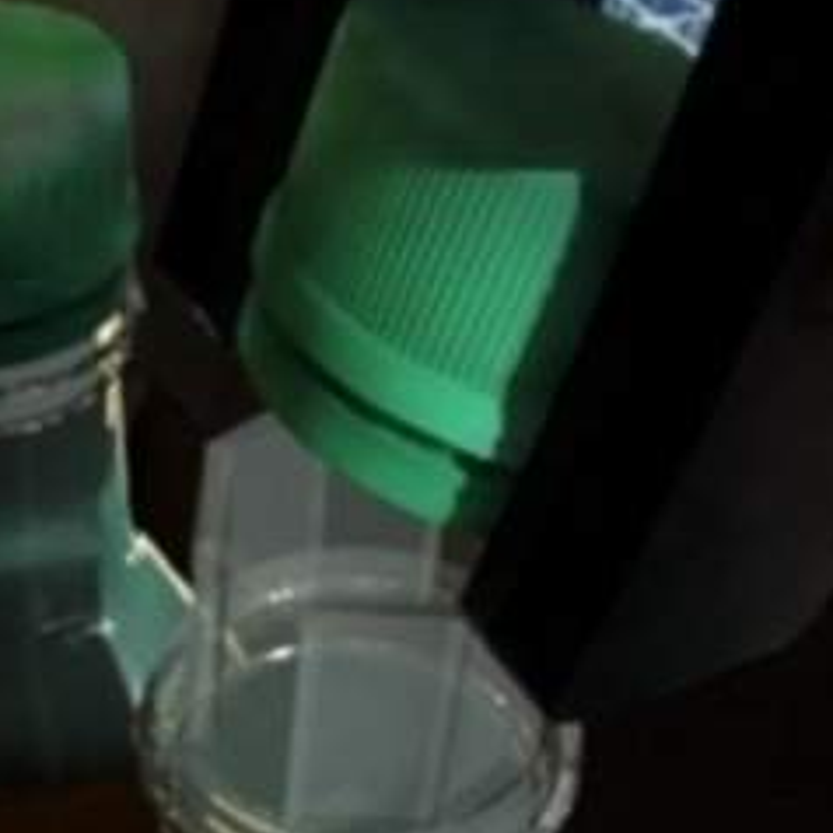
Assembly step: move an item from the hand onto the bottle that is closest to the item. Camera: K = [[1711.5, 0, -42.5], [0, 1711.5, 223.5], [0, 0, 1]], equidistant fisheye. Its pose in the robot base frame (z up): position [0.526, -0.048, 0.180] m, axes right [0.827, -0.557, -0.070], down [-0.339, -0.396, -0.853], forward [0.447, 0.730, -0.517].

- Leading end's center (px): (461, 396)
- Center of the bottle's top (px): (387, 502)
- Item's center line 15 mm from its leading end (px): (566, 147)
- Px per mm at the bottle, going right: 19.3
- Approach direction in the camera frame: [0.07, 0.85, 0.52]
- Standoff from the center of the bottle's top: 3.5 mm
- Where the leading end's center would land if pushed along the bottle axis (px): (454, 448)

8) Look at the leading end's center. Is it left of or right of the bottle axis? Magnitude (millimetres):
Right, 3.2 mm

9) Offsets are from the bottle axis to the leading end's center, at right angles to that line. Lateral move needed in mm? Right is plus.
-3.2 mm

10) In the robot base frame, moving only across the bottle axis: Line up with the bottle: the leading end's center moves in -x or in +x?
-x

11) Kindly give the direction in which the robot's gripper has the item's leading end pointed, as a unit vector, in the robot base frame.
[-0.25, 0.13, -0.96]

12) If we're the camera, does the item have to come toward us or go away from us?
toward us

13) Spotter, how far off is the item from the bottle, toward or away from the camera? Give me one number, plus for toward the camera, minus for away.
-5.0 mm

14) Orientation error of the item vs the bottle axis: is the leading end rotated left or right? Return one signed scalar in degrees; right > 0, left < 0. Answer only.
-15

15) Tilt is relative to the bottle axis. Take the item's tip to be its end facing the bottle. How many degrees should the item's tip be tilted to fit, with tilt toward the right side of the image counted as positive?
15°

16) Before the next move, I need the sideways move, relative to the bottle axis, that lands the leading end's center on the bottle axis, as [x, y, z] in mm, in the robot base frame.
[-5.9, -0.7, 0.0]

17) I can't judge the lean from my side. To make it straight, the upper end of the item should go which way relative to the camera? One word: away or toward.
toward

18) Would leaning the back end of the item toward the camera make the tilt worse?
No
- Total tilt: 16°
